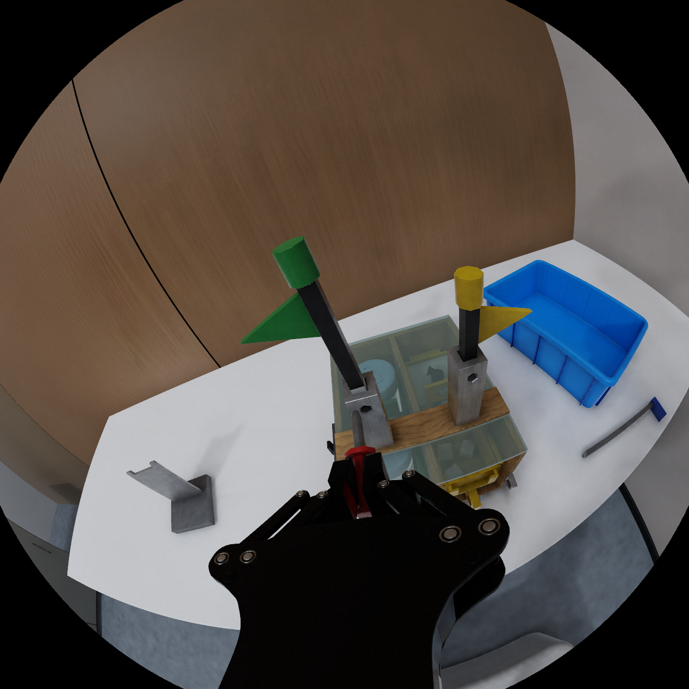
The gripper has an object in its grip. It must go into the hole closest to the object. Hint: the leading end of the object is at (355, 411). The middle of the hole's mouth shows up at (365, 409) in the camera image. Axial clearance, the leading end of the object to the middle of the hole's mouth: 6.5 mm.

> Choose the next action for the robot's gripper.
Shift the object 6.3 mm right and 9.2 mm farther from the camera. Then push it straight in.
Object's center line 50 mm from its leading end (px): (365, 494)
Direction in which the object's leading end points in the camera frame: [-0.08, -0.64, 0.76]
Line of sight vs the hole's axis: 54 deg
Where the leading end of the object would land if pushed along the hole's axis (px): (354, 402)
